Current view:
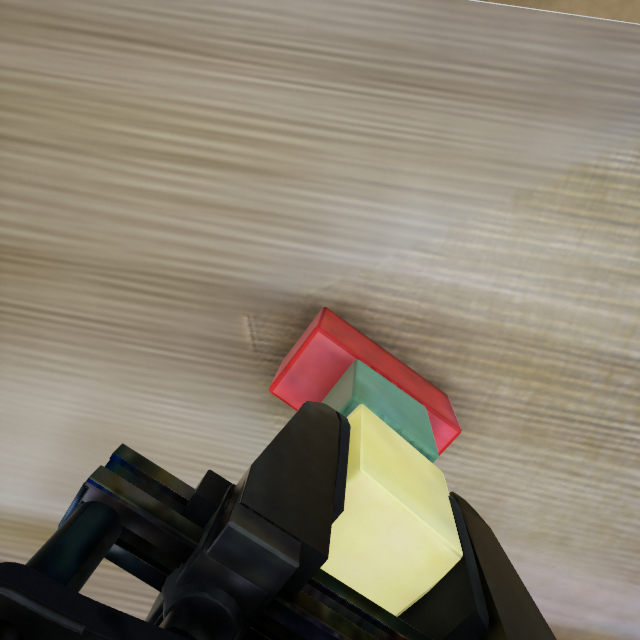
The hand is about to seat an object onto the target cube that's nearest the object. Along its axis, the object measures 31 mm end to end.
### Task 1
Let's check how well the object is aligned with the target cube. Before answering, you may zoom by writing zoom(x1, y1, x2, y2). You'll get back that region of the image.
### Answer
zoom(240, 380, 500, 640)
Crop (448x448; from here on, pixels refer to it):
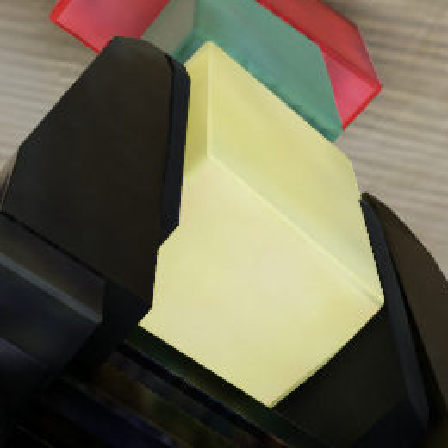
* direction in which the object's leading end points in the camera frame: [0.09, -0.25, 0.96]
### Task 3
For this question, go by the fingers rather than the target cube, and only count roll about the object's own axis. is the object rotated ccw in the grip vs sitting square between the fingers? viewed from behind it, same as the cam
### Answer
no
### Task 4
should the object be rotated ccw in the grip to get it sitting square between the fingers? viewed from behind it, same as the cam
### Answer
yes
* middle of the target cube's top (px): x=215, y=145
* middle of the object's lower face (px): x=215, y=160
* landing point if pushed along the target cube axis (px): x=215, y=141
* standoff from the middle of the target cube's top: 5.2 mm
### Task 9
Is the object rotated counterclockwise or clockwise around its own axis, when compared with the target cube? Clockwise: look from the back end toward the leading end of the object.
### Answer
clockwise
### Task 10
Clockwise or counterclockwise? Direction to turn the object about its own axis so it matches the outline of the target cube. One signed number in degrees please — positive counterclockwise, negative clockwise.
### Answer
+6
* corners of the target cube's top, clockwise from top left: x=196, y=26, x=347, y=132, x=233, y=256, x=89, y=158
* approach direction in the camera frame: [0.10, -0.26, 0.96]
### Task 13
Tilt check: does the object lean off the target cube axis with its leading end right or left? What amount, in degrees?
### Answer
0 degrees
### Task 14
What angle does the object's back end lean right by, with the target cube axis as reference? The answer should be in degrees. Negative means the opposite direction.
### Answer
0
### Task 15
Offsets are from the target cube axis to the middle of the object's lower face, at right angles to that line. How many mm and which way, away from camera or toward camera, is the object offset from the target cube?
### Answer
0.8 mm toward the camera.
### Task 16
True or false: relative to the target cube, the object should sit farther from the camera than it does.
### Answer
True
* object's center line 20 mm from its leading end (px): x=215, y=248
